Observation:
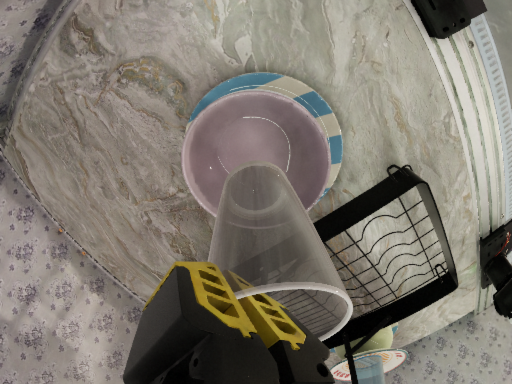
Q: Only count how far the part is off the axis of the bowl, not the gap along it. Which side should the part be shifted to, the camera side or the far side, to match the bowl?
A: The camera side, 9.9 mm.

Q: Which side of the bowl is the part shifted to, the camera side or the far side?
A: The far side, 9.9 mm.

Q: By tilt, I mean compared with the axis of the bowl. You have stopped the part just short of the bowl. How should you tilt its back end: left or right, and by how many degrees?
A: Left, 9°

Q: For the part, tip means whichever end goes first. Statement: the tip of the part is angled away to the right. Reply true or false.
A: false

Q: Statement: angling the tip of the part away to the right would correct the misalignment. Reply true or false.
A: true

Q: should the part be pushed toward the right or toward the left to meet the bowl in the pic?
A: toward the left

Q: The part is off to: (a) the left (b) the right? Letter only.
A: b

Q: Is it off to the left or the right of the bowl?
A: right

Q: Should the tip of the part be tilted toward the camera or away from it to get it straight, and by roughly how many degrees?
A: Away from the camera, 3°

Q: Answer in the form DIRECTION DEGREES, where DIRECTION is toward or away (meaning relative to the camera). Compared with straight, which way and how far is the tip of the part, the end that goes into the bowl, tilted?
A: toward 3

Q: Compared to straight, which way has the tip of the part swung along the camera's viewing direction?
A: Toward the camera
